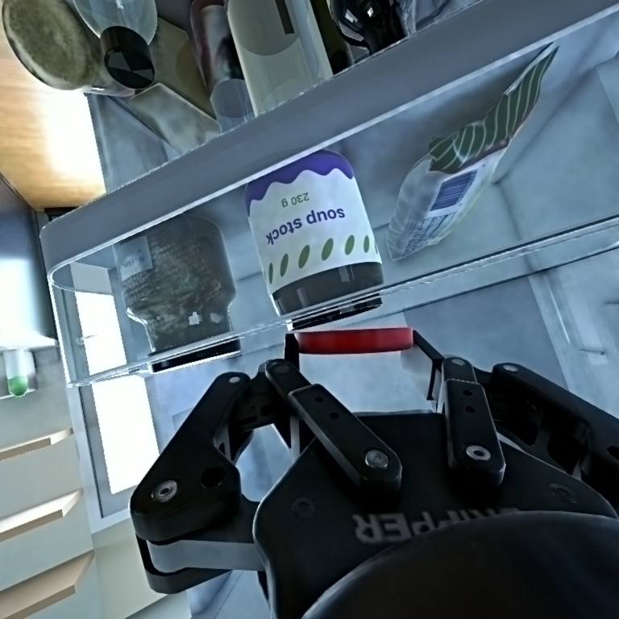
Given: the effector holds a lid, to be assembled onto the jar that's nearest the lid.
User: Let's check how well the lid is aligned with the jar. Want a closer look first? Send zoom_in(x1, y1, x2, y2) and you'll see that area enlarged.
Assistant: zoom_in(240, 200, 490, 450)
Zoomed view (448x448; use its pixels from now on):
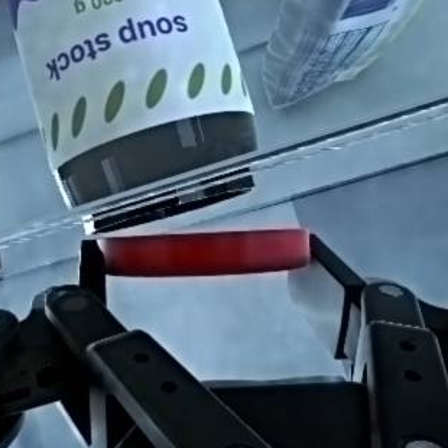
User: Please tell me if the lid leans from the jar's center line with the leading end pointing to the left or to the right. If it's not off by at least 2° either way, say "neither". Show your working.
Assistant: Leading end at x=199, y=233
10 mm back along its center line: x=201, y=265
If it were straight, that would be at x=208, y=264
The difference has a component of 6.8 px to the left
At about 3.25 px/mm, that's 6.8 / 3.25 = 2.1 mm
Its tail end leans asin(2.1 / 10) = 12° that way, so its leading end points to the right
So: Right
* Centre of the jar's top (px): x=171, y=212
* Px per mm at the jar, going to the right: 3.1
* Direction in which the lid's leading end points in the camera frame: [-0.05, -1.00, 0.08]
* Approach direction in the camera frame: [-0.25, -0.96, 0.11]
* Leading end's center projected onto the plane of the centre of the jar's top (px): x=192, y=206
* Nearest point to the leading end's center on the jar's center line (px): x=178, y=239
